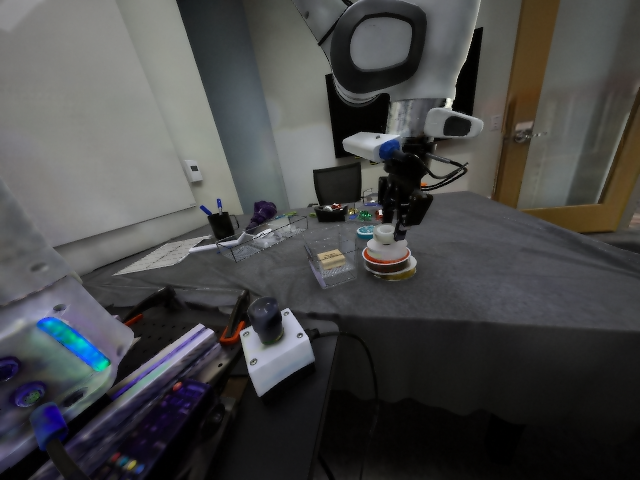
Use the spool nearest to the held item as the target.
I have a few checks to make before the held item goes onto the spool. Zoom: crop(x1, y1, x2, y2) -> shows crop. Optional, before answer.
crop(310, 180, 410, 280)
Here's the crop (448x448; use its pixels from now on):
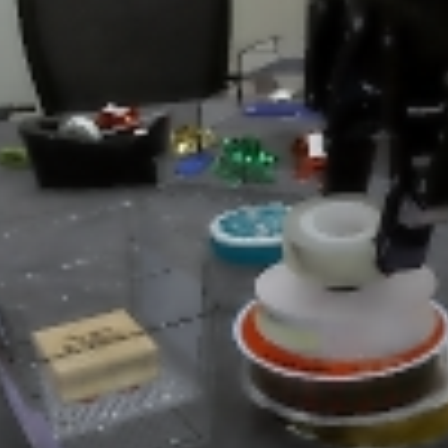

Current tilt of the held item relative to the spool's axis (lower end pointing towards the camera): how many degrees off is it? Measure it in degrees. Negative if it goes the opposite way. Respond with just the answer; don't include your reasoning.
-12

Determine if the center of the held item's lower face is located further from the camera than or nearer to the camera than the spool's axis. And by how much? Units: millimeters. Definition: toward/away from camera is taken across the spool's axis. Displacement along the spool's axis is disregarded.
Hard to tell from this view: somewhere between 4.0 mm nearer and 18.0 mm further. I'd look again from closer, or from another side.
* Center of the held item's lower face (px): [341, 255]
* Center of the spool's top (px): [343, 282]
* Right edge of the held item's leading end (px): [403, 254]
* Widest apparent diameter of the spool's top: 180 px
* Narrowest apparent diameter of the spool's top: 70 px
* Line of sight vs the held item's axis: 56°
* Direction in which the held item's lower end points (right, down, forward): [0.18, 0.82, 0.54]
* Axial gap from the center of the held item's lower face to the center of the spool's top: 14.0 mm
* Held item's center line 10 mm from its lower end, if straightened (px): [341, 235]
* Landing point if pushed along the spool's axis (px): [342, 282]
